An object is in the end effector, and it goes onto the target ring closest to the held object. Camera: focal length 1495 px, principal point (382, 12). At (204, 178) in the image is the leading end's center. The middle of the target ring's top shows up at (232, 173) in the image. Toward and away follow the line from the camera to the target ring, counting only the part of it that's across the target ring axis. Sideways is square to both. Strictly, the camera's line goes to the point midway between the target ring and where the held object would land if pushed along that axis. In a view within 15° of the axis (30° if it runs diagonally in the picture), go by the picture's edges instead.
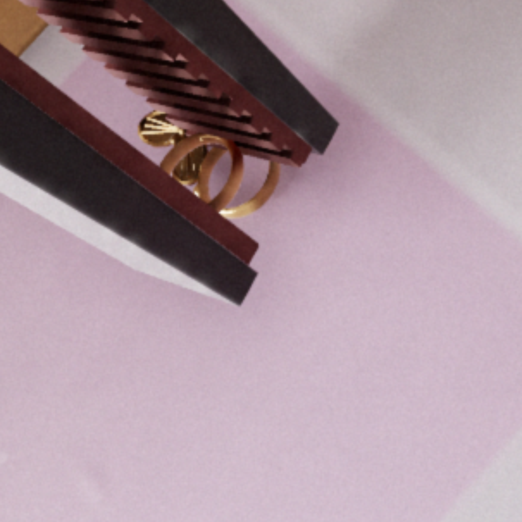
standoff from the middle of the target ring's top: 11.0 mm
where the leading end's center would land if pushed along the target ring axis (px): (245, 210)
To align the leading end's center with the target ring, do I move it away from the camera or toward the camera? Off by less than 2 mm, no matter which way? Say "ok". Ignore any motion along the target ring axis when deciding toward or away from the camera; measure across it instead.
away
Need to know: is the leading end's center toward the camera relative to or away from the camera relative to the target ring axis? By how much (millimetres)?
toward, 6.0 mm
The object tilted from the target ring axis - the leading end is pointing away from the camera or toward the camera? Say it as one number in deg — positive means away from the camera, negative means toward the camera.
-2
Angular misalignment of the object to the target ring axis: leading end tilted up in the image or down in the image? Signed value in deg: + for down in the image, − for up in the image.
+3
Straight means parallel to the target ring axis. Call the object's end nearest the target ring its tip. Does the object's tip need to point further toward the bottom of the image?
No
